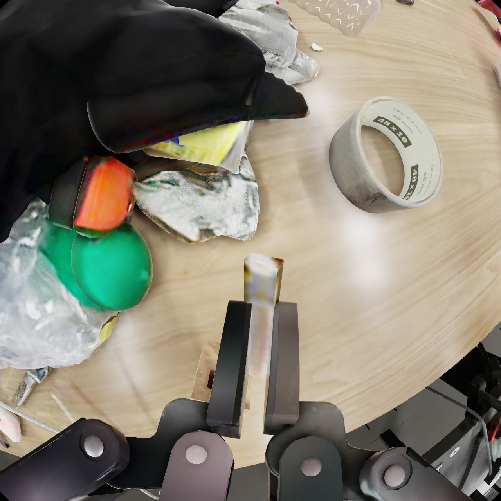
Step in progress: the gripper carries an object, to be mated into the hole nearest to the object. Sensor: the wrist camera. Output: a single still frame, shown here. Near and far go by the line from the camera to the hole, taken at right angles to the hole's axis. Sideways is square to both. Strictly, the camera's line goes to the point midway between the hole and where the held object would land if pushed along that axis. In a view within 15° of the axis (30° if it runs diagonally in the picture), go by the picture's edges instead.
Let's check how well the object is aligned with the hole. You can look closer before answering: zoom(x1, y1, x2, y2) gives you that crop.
zoom(180, 300, 310, 430)
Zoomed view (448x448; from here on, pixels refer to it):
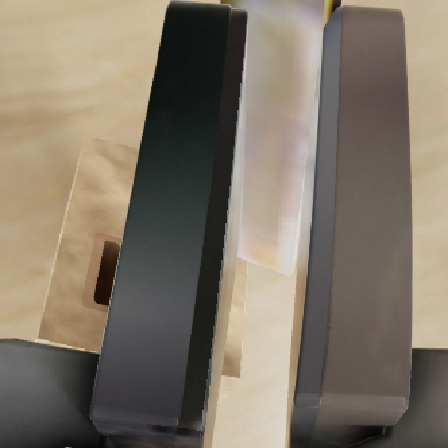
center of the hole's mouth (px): [155, 283]
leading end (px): [262, 253]
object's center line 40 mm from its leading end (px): [274, 24]
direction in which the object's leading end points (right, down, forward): [-0.01, 0.86, 0.52]
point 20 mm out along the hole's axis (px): [188, 209]
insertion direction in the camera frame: [-0.26, 0.82, 0.50]
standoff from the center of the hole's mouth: 13.3 mm
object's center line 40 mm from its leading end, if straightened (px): [389, 35]
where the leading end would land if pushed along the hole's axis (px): [234, 298]
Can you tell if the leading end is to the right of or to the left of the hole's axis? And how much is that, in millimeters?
right, 10.1 mm
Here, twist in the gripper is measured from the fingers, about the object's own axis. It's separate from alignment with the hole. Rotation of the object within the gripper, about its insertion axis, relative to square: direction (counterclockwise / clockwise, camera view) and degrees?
clockwise, 22.5°
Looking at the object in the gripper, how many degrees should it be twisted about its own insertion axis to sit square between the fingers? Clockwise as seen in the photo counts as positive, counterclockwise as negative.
-22.5°
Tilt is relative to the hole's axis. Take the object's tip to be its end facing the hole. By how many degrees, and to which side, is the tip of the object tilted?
13.8° to the right
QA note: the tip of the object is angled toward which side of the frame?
Right
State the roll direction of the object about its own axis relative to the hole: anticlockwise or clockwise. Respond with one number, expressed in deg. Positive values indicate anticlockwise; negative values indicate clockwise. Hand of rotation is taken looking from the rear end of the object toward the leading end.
-23.3
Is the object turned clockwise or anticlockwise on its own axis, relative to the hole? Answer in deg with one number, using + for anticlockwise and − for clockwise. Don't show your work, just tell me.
-23.3
